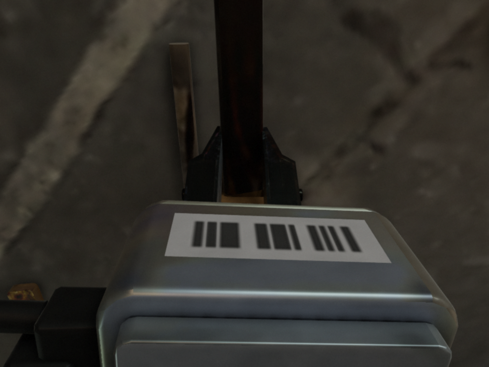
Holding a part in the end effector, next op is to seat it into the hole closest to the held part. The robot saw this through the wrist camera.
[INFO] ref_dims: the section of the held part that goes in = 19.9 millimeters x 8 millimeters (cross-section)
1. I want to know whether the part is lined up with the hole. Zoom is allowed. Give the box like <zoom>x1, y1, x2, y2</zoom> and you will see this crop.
<zoom>180, 50, 360, 230</zoom>
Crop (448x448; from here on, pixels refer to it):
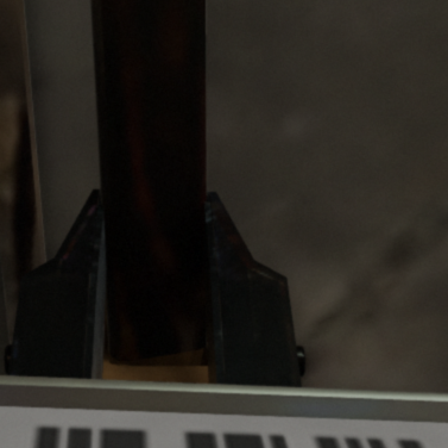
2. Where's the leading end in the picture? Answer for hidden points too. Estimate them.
(158, 346)
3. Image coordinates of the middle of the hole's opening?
(164, 354)
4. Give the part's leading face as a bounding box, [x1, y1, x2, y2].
[109, 332, 206, 361]
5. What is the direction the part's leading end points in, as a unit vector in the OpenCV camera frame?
[0.02, 0.88, 0.47]
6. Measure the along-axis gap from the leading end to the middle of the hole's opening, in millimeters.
3 mm
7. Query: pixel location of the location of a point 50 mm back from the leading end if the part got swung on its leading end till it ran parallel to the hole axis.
(200, 100)
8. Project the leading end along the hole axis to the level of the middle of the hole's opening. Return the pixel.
(156, 358)
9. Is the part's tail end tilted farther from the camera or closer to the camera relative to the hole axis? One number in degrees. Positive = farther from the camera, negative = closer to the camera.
-3
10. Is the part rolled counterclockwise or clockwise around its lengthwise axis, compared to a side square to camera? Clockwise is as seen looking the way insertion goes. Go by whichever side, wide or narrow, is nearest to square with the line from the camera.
counterclockwise
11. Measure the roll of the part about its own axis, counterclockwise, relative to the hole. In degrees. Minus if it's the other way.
1
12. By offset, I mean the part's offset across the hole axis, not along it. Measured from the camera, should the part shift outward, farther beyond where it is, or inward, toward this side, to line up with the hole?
Outward
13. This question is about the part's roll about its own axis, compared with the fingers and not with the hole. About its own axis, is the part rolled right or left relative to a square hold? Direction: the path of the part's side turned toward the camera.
right
